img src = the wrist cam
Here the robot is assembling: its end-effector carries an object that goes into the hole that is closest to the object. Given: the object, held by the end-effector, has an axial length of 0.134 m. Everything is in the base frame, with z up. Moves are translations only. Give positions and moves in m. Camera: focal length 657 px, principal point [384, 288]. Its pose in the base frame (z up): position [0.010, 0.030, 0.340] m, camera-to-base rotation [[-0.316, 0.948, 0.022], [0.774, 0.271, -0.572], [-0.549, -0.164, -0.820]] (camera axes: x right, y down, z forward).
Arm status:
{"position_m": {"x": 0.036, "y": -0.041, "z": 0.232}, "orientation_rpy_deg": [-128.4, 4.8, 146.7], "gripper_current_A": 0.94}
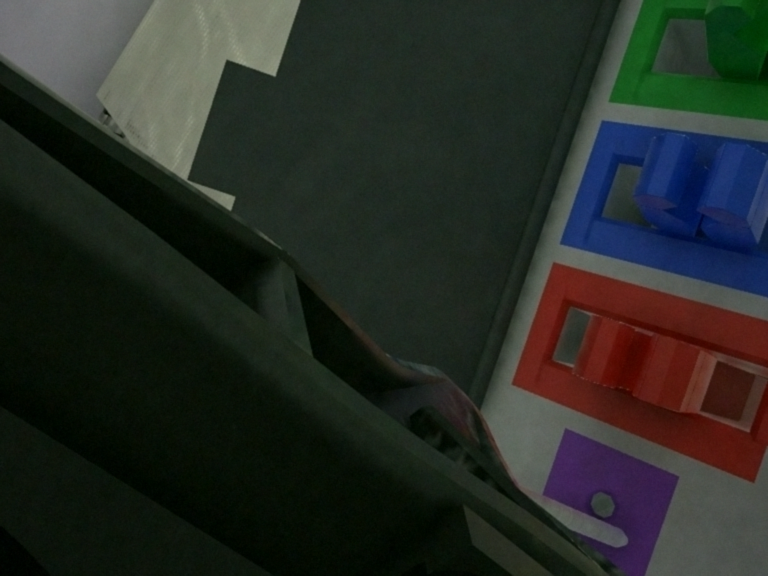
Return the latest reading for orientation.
[-128.4, 4.8, 146.7]
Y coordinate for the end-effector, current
-0.041 m
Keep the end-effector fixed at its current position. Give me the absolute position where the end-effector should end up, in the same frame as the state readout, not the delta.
{"x": 0.036, "y": -0.041, "z": 0.232}
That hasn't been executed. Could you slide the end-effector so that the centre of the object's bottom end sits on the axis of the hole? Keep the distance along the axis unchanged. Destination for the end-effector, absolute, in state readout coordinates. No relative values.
{"x": 0.031, "y": -0.051, "z": 0.232}
